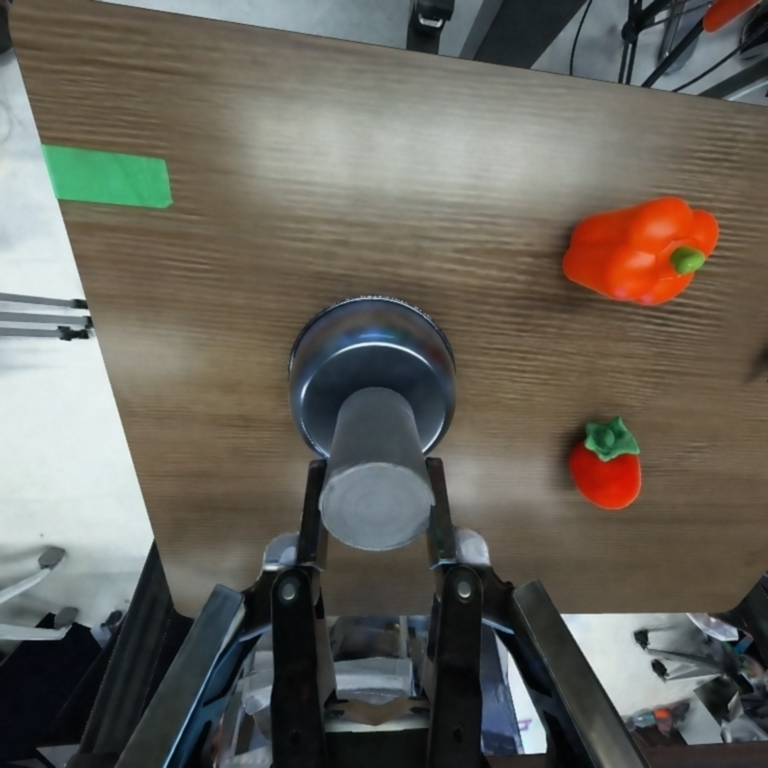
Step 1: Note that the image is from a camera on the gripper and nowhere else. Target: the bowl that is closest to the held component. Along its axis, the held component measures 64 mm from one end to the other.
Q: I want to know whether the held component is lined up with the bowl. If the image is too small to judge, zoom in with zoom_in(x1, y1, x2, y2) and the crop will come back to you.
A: zoom_in(250, 290, 500, 540)
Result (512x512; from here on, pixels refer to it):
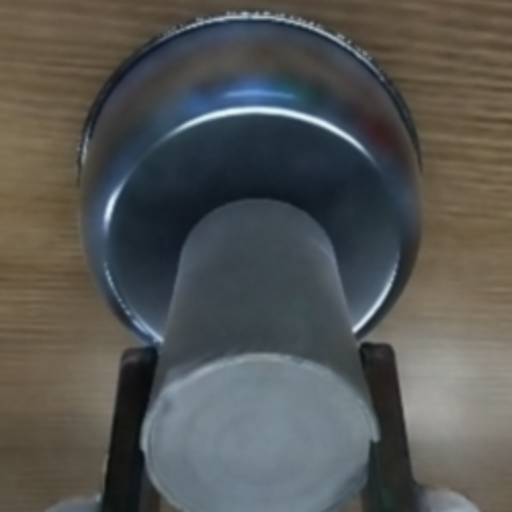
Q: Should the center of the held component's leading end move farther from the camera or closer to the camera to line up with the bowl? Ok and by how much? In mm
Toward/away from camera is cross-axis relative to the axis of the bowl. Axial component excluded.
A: Closer, 3.5 mm
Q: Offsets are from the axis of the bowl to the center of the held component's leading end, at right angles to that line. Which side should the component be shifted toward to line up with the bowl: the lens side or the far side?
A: the lens side
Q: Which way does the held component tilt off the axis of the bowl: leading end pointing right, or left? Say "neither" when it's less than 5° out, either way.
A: neither
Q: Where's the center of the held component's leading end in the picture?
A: [258, 269]
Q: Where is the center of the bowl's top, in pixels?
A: [255, 253]
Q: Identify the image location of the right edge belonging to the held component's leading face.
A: [335, 264]
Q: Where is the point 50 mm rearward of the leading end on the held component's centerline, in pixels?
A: [260, 397]
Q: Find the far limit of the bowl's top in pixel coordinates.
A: [263, 376]
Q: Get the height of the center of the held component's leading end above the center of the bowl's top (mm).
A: 2.3 mm
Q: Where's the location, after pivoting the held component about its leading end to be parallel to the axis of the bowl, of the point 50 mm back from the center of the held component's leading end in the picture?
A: [266, 395]
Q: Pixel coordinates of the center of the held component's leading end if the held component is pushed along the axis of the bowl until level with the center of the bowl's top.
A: [257, 265]
